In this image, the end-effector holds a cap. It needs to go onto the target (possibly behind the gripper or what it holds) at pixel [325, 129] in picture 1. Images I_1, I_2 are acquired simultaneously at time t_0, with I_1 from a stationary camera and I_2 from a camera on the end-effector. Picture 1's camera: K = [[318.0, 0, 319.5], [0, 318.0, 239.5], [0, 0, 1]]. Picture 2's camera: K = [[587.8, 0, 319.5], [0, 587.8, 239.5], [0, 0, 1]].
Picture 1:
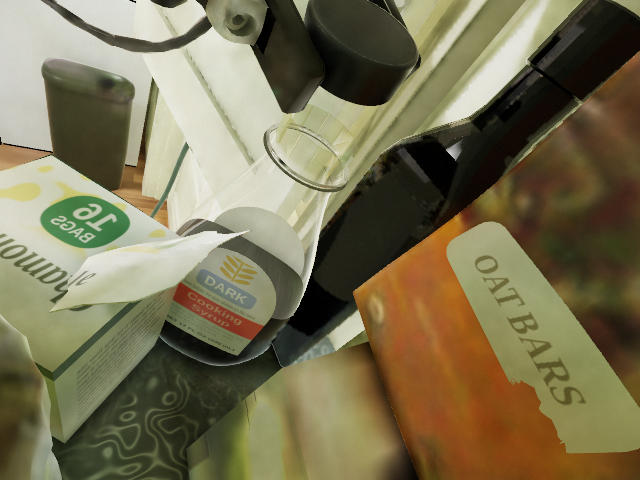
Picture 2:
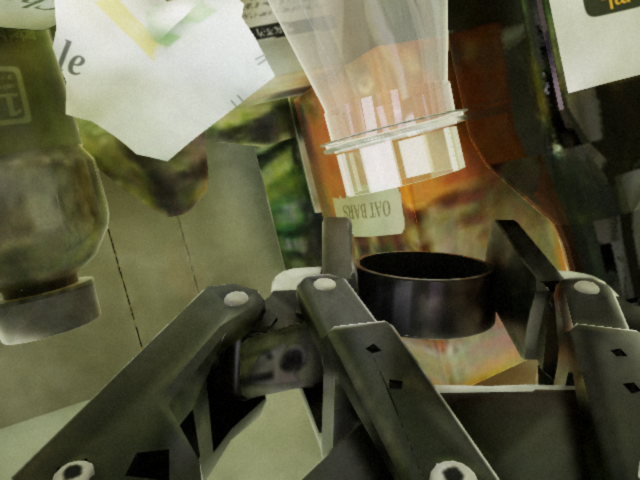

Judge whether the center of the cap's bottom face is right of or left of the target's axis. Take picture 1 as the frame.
Left

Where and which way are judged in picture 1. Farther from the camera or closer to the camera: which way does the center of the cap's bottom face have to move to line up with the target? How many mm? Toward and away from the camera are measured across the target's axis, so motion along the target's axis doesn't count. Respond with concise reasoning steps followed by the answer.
Picture 1: leading end at (347, 69), target at (325, 129)
Picture 2: leading end at (423, 262), target at (404, 182)
Let g be the gap along the axis, d the offset away from picture 1's camera, and s the offset to the right in picture 1
s ≈ -4.5 mm
In picture 1 it looks 21.3 mm out along the axis: 0.91 g + 0.41 d + 0.01 s = 21.3
In picture 2 it looks 0.1 mm across the axis (right is positive): 0.88 d + 0.47 s = 0.1
Solving: g = 22.3 mm, d = 2.5 mm
So: Closer, 2.5 mm

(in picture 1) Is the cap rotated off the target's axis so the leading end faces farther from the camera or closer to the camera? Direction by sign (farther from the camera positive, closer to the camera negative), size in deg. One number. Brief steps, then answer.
If it were straight, the cap would be seen about 75° from end-on
It's seen about 62° from end-on
Its back end leans 75 - 62 = 13° closer to the camera, so its leading end points farther from the camera
So: +13
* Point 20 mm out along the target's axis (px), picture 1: (353, 84)
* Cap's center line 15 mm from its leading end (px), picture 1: (367, 27)
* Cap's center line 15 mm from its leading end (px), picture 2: (421, 315)
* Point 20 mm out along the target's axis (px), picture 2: (420, 251)
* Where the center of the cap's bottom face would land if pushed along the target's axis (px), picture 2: (405, 183)
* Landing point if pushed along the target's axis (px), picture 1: (317, 120)
